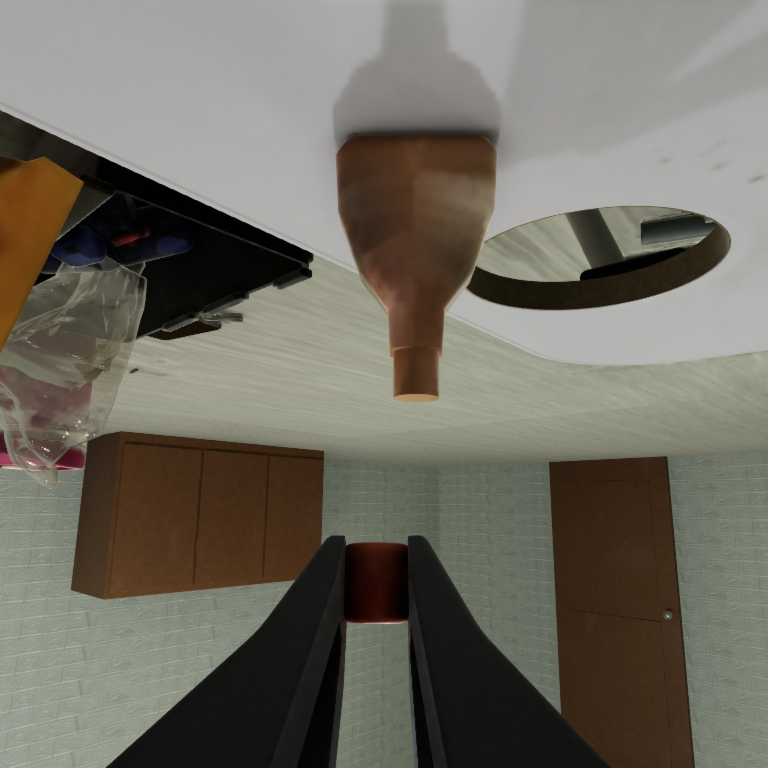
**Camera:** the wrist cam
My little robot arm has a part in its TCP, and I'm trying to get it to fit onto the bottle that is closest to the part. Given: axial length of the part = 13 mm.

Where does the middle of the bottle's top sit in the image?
(416, 398)

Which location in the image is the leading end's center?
(376, 544)

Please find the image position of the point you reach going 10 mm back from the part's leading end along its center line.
(376, 602)

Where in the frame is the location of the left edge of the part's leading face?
(343, 544)

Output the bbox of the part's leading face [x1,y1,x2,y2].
[342, 541, 410, 547]

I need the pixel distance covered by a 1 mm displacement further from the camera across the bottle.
0.9

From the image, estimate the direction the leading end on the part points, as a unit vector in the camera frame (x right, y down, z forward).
[0.00, -0.94, 0.35]

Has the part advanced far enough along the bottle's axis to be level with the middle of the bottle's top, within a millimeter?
no

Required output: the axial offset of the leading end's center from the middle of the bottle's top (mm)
28.3 mm

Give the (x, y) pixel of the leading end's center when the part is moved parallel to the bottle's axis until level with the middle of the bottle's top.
(378, 394)

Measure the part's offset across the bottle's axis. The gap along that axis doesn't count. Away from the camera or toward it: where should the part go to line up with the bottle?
Away from it

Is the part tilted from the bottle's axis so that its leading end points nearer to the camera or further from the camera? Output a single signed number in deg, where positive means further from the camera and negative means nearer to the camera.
+9

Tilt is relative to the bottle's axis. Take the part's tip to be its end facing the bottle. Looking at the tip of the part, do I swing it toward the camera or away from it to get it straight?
Toward
